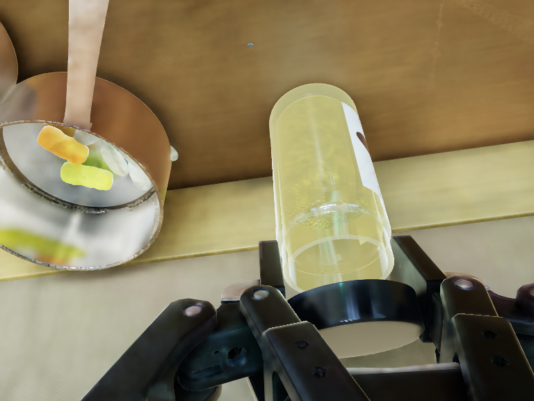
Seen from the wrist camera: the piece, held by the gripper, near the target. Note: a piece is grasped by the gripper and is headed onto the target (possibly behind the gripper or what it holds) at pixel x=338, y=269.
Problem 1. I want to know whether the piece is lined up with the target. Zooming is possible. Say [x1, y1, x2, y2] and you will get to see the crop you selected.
[220, 130, 460, 370]
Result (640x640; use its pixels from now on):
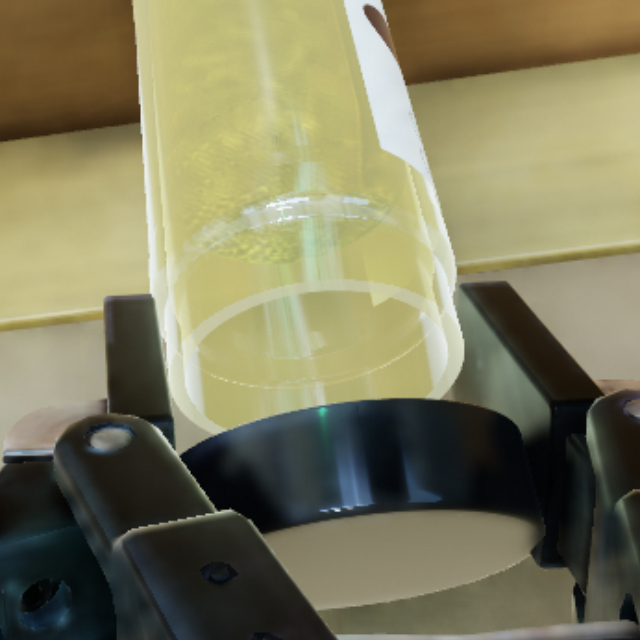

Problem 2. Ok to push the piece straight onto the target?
No. Swing the piece's tail end 11.4° nearer to the camera, pivoting on its leading end. Then guide it straight on.

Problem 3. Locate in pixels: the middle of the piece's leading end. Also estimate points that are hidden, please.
(337, 466)

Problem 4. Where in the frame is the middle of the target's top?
(315, 372)

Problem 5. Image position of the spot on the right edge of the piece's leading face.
(520, 440)

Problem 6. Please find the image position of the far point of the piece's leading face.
(345, 516)

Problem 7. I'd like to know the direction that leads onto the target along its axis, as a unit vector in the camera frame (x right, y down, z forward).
[-0.03, -0.73, 0.68]

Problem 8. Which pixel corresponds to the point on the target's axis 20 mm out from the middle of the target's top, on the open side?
(339, 512)

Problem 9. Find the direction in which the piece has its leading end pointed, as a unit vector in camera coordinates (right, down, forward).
[-0.08, -0.85, 0.53]

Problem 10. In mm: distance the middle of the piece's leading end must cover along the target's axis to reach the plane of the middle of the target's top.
14 mm

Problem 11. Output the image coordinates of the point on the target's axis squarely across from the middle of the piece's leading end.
(331, 467)

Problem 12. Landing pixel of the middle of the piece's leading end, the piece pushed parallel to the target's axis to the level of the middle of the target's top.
(321, 371)

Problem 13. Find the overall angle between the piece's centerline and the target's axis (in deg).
11.4°
